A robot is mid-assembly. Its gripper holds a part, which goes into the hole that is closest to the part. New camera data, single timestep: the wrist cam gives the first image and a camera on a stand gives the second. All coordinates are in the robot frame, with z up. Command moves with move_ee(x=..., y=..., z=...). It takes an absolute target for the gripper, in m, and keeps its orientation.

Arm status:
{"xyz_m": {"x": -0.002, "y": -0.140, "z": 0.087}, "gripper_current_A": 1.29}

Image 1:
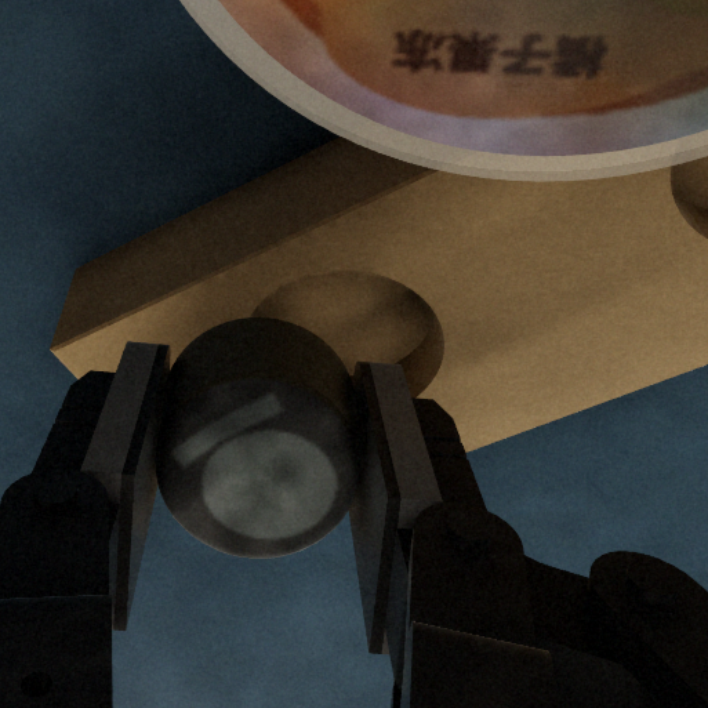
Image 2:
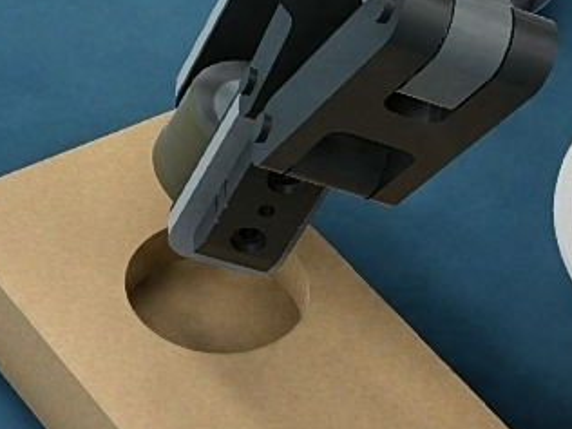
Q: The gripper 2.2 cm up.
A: move_ee(x=-0.002, y=-0.140, z=0.109)

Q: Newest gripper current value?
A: 1.29 A

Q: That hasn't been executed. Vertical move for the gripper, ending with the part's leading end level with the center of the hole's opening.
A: move_ee(x=-0.002, y=-0.140, z=0.072)
